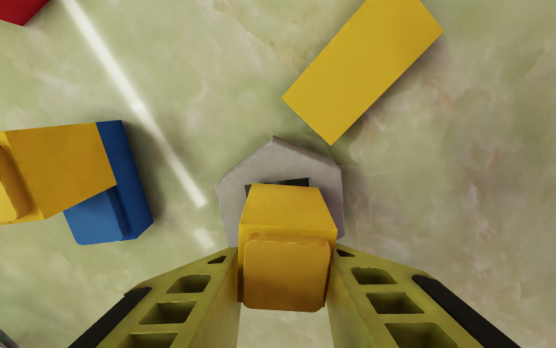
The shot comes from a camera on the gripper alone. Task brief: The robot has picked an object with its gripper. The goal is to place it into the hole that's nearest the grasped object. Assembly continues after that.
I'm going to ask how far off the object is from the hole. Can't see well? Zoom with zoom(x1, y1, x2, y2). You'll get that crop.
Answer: zoom(200, 130, 360, 290)
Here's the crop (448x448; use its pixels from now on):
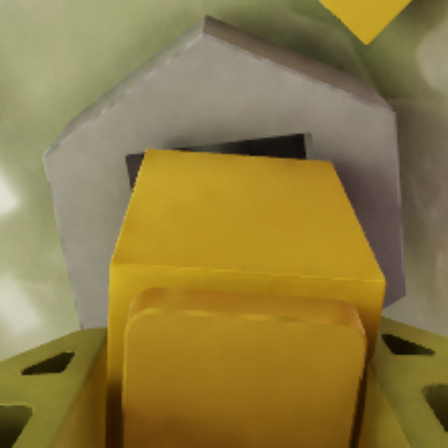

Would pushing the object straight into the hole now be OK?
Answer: No. Turn the object 12° anticlockwise, as seen from its rear end. Then guide it straight in.

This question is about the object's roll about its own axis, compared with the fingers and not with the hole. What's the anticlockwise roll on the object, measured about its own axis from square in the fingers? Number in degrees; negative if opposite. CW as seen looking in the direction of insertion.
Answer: -7

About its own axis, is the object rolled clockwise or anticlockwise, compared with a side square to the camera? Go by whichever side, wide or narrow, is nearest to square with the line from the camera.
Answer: Clockwise

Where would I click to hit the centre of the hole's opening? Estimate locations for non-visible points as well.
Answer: [229, 229]

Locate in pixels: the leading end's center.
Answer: [231, 238]

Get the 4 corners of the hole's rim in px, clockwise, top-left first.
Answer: [124, 155], [311, 132], [327, 298], [154, 317]

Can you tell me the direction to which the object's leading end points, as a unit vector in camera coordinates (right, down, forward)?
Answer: [0.00, -0.30, 0.95]

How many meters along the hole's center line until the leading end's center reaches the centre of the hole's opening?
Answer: 0.0032 m

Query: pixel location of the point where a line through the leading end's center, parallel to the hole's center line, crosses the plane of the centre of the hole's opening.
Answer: [231, 230]

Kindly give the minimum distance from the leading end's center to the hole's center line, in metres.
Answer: 0.0005
